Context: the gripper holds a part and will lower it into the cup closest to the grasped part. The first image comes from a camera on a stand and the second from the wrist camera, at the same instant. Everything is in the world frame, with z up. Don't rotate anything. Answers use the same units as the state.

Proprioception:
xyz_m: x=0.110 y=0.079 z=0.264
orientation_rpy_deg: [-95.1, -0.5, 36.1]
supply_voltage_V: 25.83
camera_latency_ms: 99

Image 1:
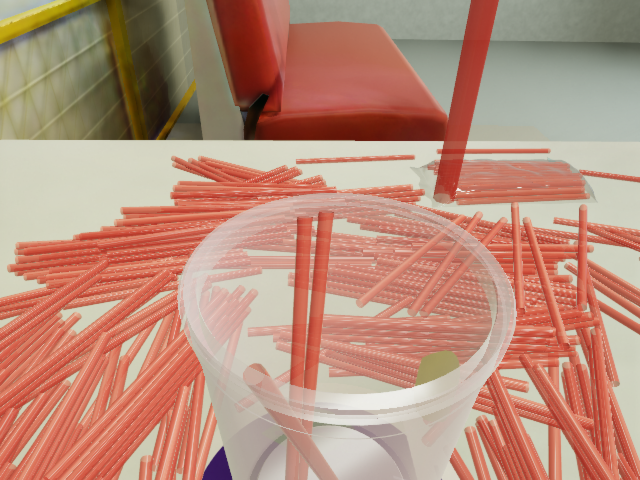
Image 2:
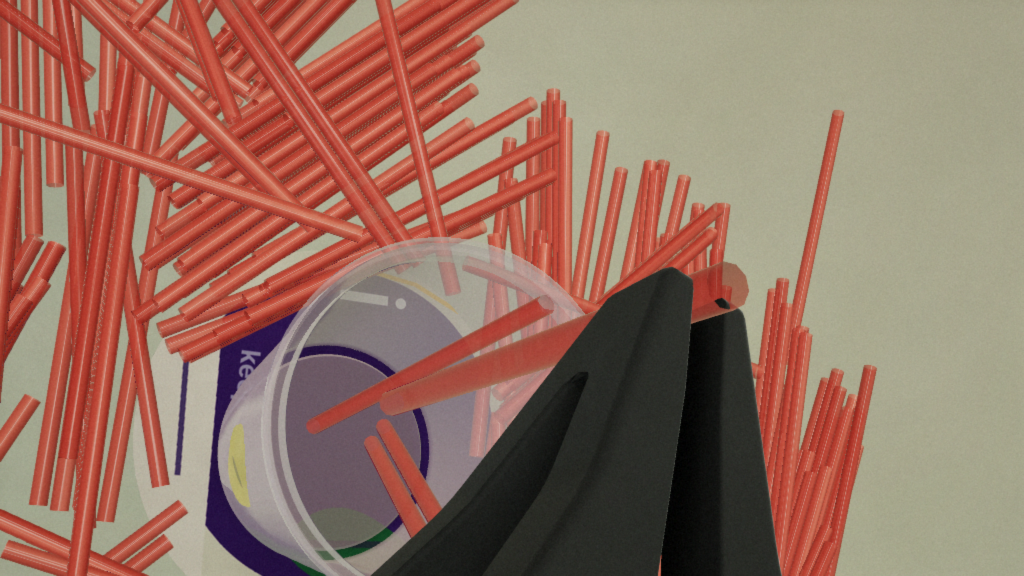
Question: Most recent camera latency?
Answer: 99 ms
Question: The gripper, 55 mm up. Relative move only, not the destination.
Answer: x=0.000 y=0.000 z=0.055
